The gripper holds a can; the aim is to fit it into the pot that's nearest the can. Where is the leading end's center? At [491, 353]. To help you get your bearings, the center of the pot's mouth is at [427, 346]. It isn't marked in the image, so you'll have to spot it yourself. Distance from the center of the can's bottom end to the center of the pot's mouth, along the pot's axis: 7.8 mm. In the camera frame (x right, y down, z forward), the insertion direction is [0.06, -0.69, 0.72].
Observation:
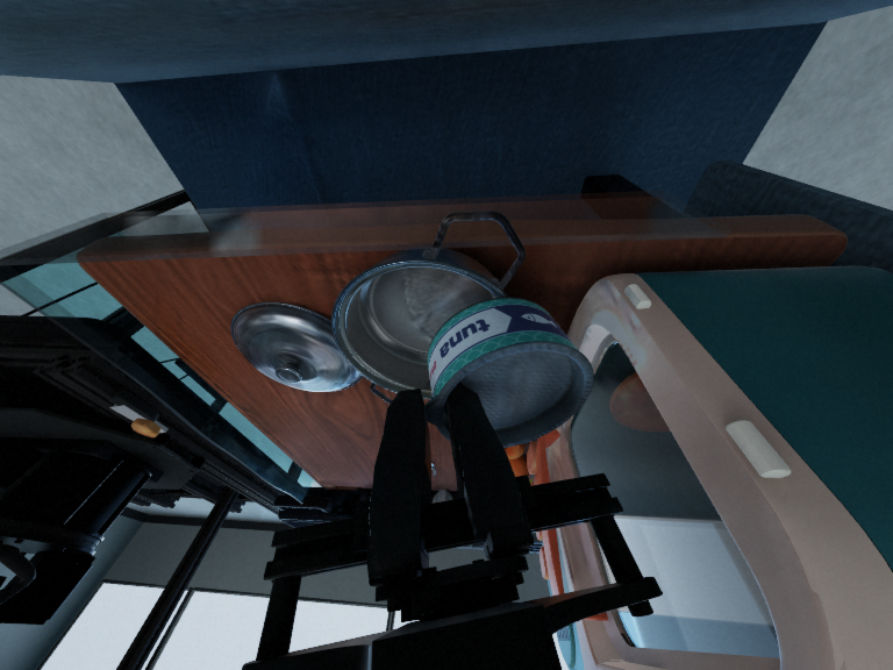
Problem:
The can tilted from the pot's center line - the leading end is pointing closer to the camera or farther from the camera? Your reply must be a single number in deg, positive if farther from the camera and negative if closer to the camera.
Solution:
+5
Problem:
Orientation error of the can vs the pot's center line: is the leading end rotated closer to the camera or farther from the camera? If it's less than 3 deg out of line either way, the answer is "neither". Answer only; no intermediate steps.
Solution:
Farther
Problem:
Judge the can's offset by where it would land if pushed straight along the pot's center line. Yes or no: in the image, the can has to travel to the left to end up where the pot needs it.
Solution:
Yes
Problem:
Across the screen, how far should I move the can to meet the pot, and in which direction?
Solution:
33 mm to the left
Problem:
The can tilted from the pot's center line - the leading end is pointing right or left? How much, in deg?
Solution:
Left, 13 deg
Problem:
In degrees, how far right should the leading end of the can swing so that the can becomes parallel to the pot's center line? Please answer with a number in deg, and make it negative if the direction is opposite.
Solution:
+13
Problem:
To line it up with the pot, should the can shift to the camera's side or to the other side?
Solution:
the other side
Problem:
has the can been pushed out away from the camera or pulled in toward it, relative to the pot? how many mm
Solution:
pulled in toward the camera, 5 mm
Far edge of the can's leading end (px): [486, 395]
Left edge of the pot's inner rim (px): [338, 342]
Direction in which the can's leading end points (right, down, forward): [-0.16, -0.61, 0.78]
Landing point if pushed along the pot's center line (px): [491, 342]
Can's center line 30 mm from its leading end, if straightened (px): [496, 406]
